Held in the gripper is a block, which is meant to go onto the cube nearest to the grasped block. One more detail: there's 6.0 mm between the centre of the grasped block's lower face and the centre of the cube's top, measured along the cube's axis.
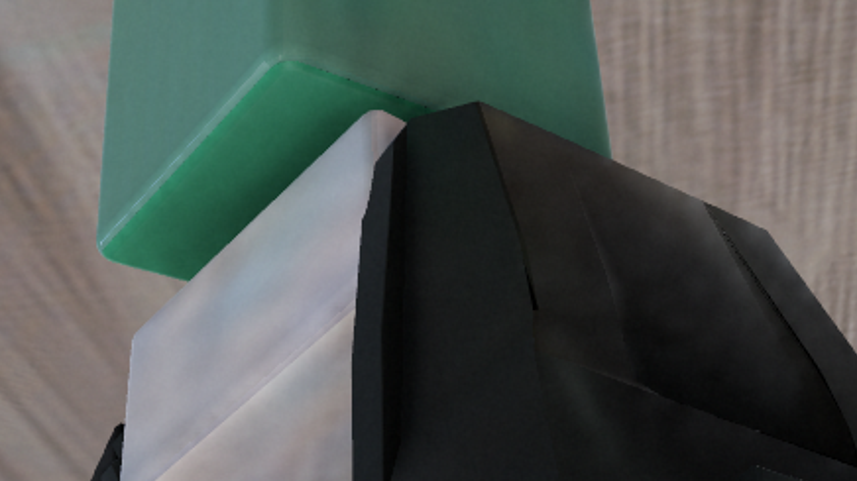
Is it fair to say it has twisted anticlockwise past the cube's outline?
No
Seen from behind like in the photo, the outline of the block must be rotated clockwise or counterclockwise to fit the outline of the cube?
counterclockwise
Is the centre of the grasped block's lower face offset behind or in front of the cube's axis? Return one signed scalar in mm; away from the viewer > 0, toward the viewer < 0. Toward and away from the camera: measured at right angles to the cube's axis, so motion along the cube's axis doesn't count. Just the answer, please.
2
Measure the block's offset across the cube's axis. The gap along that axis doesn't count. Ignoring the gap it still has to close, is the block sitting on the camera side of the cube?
No
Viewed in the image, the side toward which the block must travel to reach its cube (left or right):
Left
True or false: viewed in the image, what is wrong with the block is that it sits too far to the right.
True
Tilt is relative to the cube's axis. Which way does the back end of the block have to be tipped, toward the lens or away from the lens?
Away from the lens
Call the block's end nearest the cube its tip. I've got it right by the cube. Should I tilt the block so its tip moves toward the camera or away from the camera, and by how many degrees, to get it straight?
Tip toward the camera, 11°
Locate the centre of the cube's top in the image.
(353, 220)
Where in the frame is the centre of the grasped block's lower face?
(411, 302)
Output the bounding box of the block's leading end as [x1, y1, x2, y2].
[127, 95, 693, 462]
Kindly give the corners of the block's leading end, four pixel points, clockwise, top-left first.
(127, 331), (371, 95), (693, 273), (443, 462)
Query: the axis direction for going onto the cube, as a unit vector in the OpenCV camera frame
[-0.09, -0.82, 0.56]
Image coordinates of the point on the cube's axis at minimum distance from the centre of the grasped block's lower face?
(356, 289)
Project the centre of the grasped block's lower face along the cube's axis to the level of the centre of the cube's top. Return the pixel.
(407, 233)
